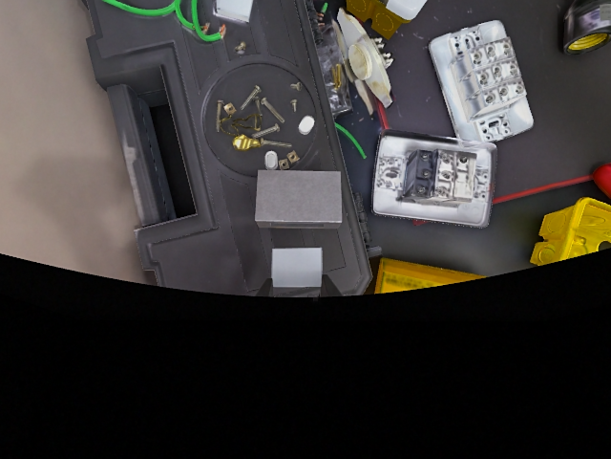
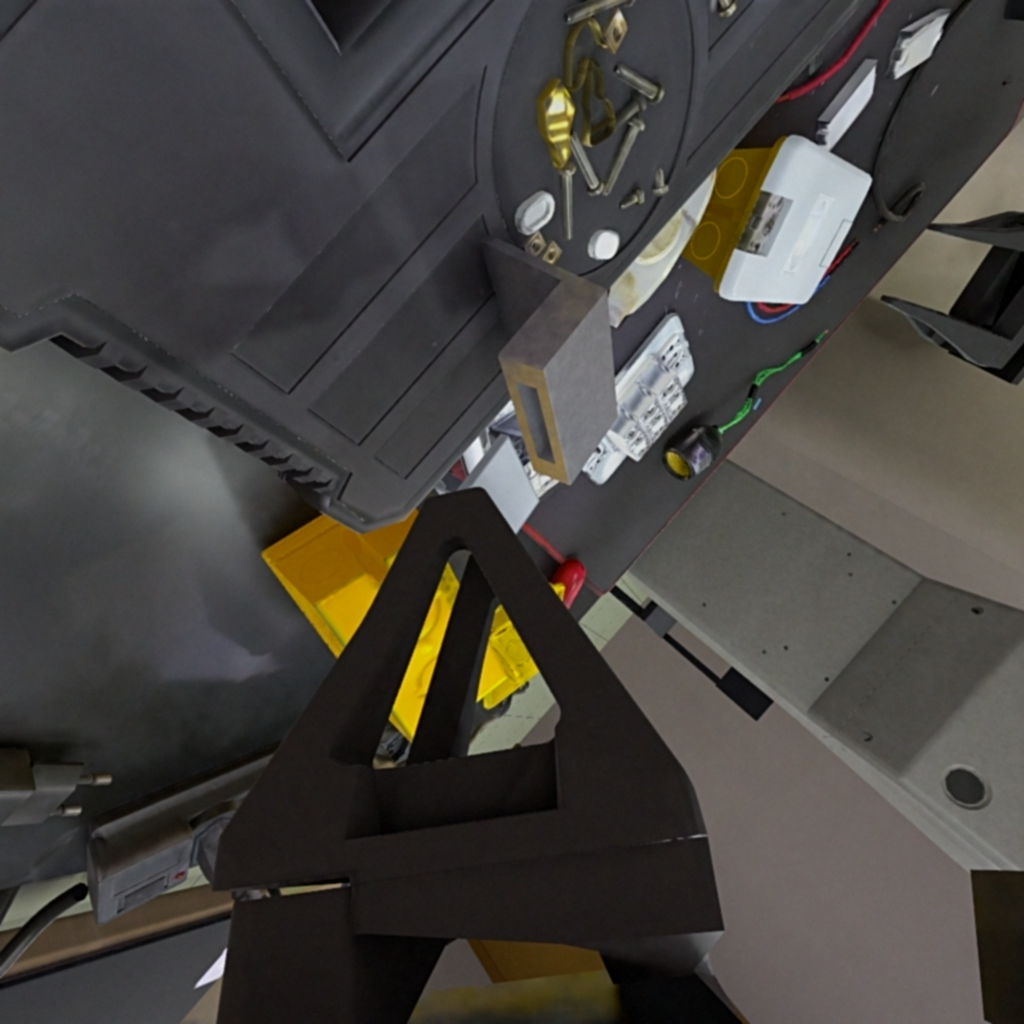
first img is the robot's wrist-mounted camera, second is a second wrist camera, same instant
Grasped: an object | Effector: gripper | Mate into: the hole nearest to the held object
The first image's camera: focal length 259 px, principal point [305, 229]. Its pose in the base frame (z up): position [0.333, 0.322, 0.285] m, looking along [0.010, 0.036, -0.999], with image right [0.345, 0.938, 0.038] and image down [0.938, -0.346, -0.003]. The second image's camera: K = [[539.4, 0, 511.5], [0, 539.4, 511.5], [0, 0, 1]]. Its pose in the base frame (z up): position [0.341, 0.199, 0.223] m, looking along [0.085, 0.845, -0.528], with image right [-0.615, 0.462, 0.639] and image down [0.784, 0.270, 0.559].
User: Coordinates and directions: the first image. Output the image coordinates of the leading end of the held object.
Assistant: [297, 248]
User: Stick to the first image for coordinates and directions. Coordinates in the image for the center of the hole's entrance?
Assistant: [297, 225]
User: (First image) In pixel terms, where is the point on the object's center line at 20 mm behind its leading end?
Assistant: [296, 285]
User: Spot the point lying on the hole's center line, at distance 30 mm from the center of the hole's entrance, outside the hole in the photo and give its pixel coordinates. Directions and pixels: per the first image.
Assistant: [296, 277]
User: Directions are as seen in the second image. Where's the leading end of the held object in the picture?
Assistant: [521, 469]
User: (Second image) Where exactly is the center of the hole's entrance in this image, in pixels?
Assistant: [537, 426]
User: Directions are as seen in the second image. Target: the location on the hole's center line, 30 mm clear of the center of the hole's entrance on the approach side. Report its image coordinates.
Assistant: [475, 506]
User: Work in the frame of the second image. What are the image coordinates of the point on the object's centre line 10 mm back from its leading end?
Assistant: [501, 497]
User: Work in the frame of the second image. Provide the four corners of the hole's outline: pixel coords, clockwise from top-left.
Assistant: [515, 381], [536, 388], [555, 464], [537, 457]
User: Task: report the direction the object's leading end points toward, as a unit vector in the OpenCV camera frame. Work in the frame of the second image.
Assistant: [0.55, -0.76, 0.35]
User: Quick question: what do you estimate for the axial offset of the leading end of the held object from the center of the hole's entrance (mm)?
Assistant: 15 mm
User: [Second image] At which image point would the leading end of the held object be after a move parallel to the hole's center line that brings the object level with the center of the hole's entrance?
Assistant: [550, 431]
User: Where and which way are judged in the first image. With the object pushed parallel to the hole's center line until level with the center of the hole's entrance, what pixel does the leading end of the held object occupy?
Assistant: [297, 222]
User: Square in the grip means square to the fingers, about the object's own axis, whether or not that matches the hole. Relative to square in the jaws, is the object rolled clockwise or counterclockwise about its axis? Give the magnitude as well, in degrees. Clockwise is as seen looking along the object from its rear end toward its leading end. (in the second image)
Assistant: counterclockwise, 8°
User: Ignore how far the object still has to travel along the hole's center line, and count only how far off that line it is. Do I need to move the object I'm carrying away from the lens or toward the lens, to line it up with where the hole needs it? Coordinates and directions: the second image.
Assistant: I need to move it away from the lens.
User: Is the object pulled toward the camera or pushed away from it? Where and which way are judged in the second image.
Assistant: pulled
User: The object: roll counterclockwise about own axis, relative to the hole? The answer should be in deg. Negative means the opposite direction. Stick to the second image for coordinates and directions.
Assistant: 7
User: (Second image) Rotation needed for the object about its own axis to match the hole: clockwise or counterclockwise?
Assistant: clockwise
